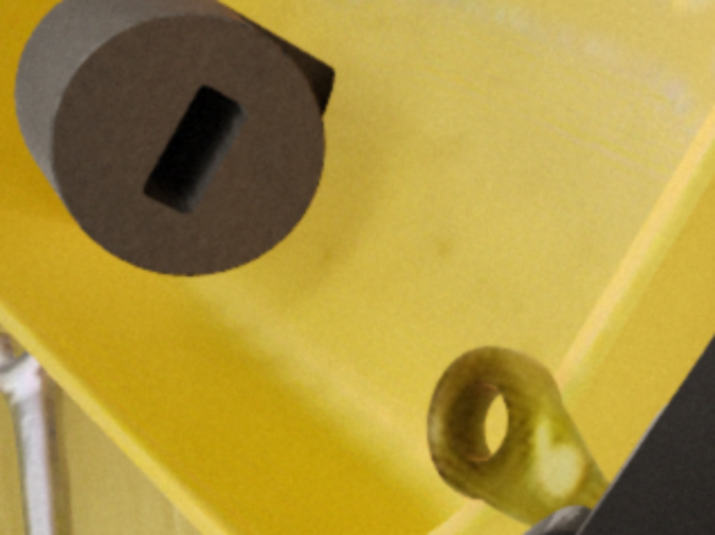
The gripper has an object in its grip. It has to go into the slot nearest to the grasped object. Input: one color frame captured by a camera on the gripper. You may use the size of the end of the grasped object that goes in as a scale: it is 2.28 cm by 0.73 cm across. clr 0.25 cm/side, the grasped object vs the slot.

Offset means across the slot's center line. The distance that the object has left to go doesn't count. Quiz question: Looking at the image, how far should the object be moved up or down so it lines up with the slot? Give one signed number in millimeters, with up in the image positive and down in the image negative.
-1 mm

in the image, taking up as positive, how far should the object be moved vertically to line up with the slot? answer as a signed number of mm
-1 mm

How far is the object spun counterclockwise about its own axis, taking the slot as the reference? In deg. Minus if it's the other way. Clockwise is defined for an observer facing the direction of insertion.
9

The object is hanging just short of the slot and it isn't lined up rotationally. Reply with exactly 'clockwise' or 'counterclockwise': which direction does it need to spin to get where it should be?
clockwise

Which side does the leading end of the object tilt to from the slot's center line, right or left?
left

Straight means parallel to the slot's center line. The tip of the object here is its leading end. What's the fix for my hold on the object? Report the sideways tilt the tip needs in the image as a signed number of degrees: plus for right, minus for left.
7°

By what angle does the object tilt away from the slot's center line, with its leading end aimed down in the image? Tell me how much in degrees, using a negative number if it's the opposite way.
-10

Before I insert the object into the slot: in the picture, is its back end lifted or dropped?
Dropped
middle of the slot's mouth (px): [196, 151]
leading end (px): [452, 382]
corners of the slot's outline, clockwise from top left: [202, 82], [251, 110], [190, 217], [139, 193]
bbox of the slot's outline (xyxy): [139, 82, 251, 217]
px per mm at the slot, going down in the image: 4.5
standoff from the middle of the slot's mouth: 123 mm
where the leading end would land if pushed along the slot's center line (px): [208, 142]
